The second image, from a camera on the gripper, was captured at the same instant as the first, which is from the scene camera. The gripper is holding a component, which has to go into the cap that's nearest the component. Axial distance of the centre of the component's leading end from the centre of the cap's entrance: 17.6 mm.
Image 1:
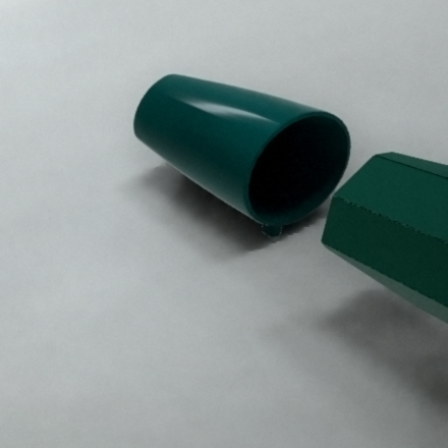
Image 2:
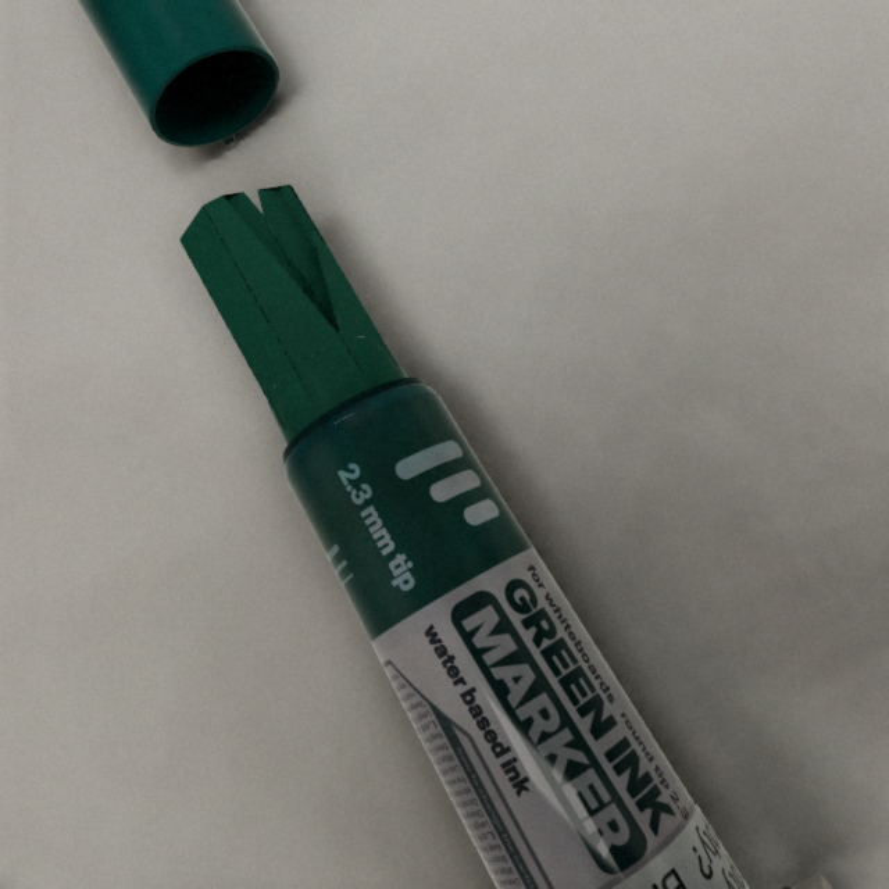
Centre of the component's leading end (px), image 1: (378, 209)
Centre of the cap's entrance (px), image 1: (297, 171)
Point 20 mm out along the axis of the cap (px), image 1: (426, 231)
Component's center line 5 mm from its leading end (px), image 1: (418, 226)
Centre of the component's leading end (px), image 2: (240, 223)
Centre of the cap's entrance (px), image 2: (215, 99)
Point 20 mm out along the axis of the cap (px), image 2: (292, 227)
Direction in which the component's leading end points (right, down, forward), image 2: [-0.50, -0.84, 0.19]
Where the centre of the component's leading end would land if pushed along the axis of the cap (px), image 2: (172, 107)
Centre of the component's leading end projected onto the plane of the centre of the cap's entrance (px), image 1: (270, 159)
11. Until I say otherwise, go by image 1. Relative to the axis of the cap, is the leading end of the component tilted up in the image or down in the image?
Down
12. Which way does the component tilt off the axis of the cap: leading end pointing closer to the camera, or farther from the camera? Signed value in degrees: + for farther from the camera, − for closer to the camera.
2
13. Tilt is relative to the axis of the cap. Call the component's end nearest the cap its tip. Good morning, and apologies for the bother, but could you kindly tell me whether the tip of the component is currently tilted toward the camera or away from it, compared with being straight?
Away
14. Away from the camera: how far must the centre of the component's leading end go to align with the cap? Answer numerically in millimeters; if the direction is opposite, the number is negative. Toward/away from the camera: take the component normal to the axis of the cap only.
6
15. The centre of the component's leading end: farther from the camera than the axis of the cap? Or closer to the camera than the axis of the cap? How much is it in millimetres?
Closer, 6 mm
